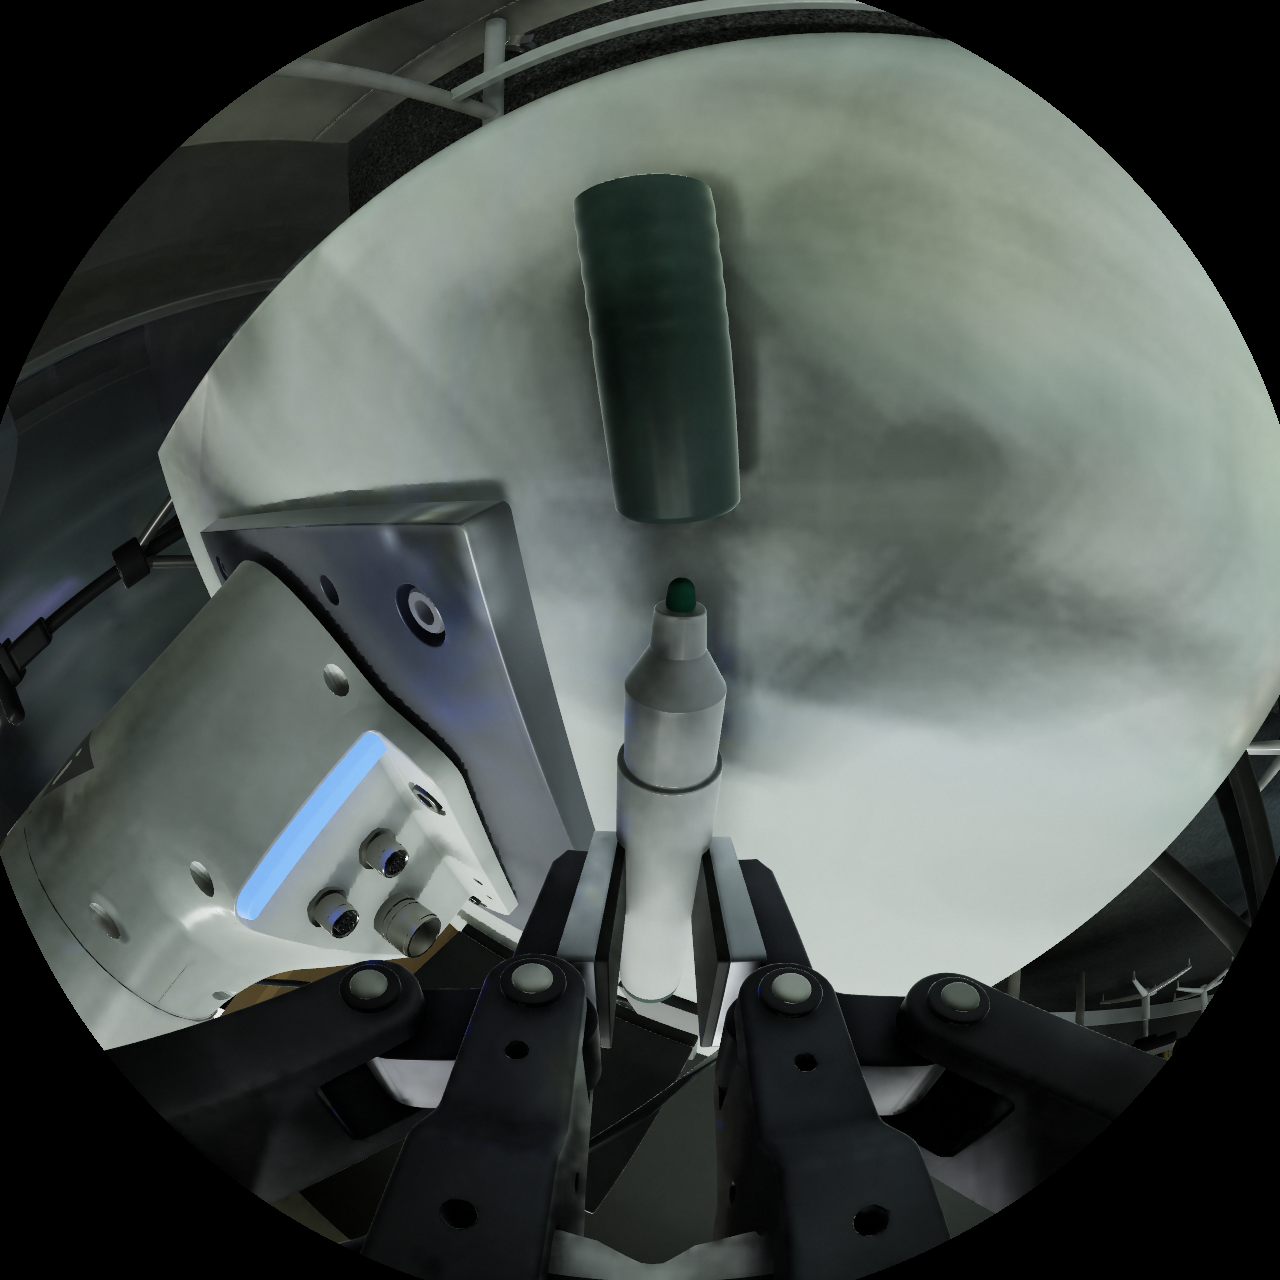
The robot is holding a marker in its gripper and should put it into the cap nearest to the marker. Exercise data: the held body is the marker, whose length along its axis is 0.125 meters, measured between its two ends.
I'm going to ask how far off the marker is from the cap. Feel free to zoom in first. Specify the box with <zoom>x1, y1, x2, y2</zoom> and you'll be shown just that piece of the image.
<zoom>530, 460, 840, 770</zoom>
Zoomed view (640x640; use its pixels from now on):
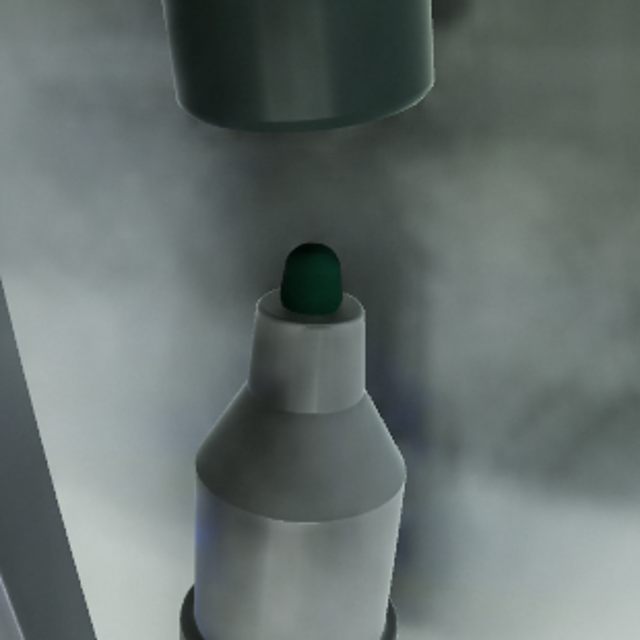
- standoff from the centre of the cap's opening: 8.2 mm
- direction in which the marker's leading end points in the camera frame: [0.02, -0.90, -0.44]
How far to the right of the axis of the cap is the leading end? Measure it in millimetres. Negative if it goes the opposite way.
-0.3
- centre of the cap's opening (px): [305, 88]
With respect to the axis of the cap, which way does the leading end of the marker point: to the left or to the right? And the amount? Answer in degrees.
right, 7°
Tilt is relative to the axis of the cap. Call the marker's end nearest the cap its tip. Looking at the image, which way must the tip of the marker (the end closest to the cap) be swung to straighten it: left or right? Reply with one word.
left
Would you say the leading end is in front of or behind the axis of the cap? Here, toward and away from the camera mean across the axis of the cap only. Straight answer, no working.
in front
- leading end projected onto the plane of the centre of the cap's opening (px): [304, 123]
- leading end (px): [314, 245]
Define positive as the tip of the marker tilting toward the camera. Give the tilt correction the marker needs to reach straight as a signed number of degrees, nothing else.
9
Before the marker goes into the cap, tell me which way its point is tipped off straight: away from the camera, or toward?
Away
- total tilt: 12°
